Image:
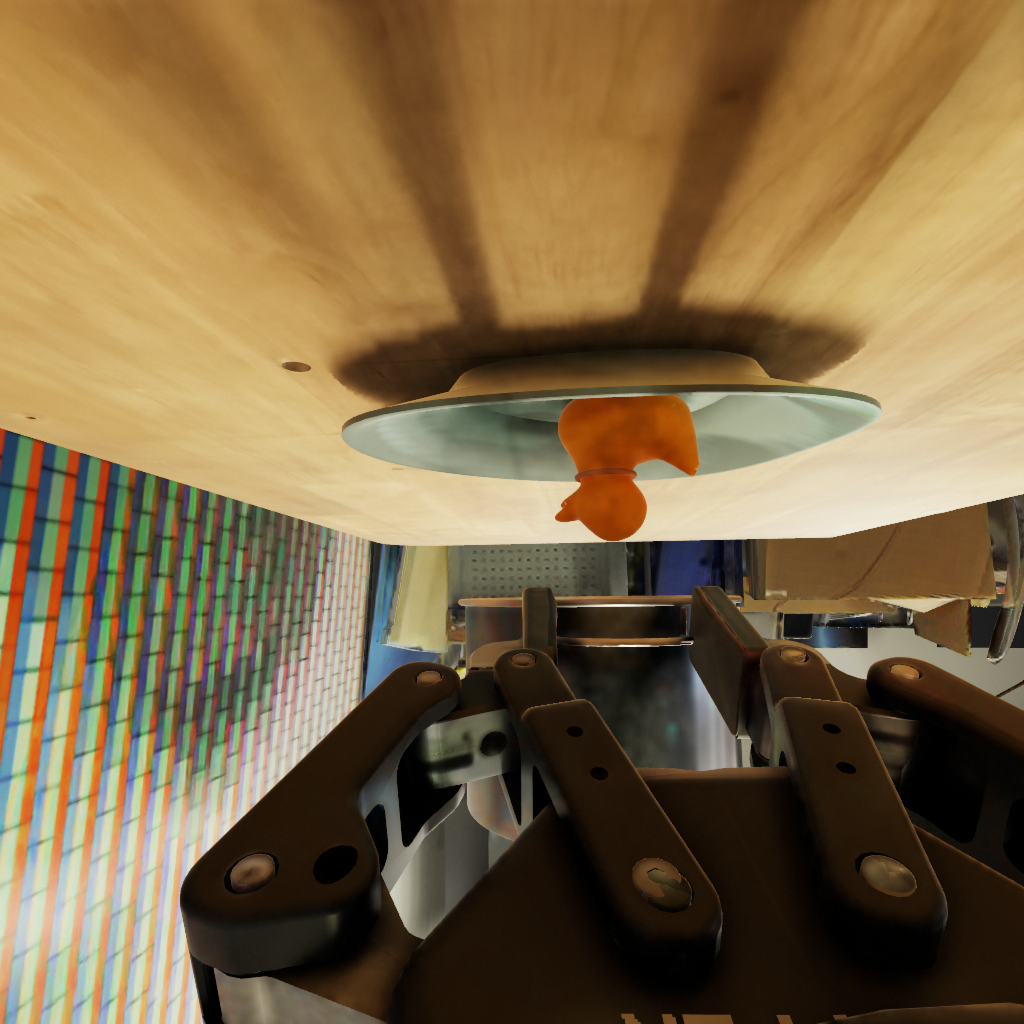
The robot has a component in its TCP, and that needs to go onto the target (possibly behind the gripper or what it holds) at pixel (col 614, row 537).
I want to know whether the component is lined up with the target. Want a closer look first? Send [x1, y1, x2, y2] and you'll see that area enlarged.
[300, 380, 780, 860]
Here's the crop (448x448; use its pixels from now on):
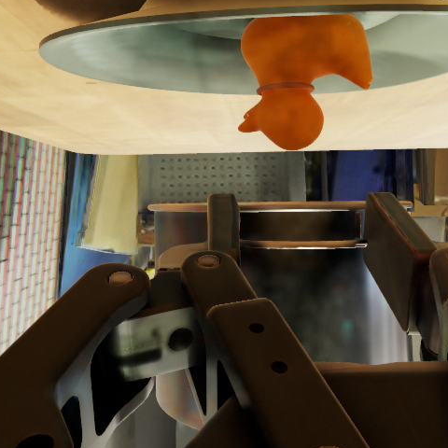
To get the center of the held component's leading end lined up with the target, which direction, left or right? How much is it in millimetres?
right, 7 mm
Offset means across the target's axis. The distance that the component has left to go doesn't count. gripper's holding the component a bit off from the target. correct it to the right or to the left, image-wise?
to the right
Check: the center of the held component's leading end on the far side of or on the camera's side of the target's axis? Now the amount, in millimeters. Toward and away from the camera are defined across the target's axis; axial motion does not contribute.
Hard to tell from this view: probably between 11 mm to the camera's side and 6 mm to the far side. I'd look again from closer, or from another side.
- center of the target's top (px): (293, 147)
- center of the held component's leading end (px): (276, 202)
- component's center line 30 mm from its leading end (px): (278, 284)
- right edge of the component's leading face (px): (411, 200)
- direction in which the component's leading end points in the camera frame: [-0.01, -0.99, 0.13]
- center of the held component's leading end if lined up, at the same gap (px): (295, 202)
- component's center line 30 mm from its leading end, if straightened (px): (278, 284)
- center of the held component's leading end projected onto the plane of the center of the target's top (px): (274, 147)
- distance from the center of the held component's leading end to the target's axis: 7 mm
